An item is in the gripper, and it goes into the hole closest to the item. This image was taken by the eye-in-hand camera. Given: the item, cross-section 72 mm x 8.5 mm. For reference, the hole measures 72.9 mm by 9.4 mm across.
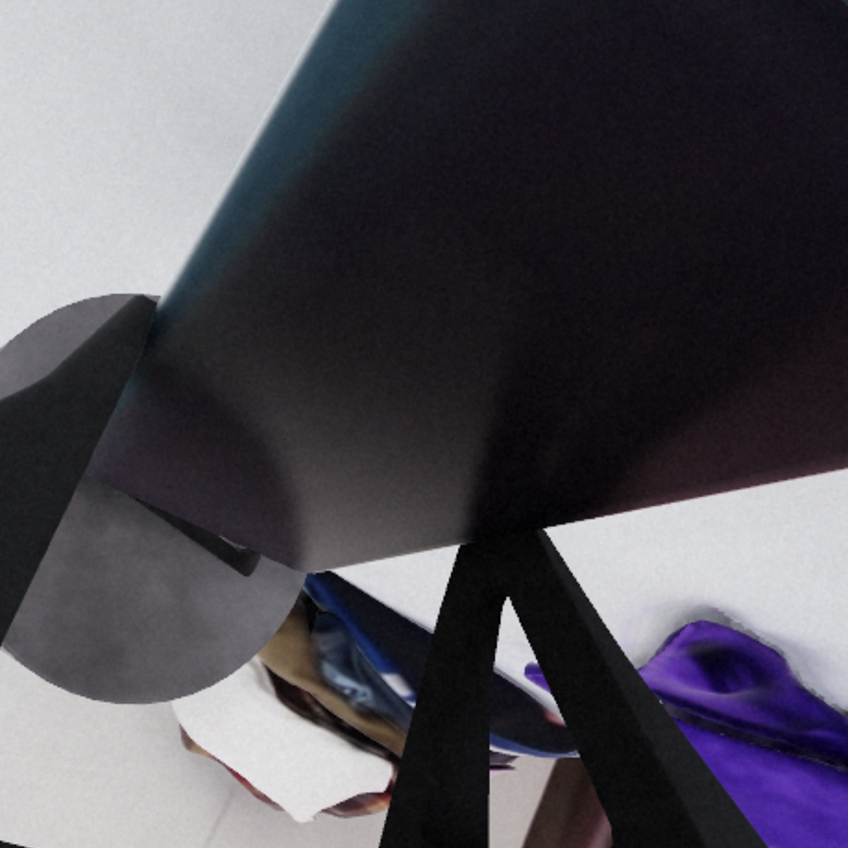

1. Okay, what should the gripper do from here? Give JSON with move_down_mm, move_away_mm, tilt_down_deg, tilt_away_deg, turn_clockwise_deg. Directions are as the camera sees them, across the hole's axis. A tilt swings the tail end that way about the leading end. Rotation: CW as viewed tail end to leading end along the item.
{"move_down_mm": -3.1, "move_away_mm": -4.9, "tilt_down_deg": 11, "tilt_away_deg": 11, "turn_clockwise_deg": 7}

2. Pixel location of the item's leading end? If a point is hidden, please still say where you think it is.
(199, 512)

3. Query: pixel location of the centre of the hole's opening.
(165, 501)

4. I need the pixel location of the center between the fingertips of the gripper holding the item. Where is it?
(333, 431)

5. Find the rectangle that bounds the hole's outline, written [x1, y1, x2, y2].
[50, 410, 259, 576]

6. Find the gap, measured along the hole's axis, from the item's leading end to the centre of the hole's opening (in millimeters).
10

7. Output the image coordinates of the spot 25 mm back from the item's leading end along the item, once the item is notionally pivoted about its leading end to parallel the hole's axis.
(252, 513)

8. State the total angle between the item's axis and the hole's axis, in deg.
15.4
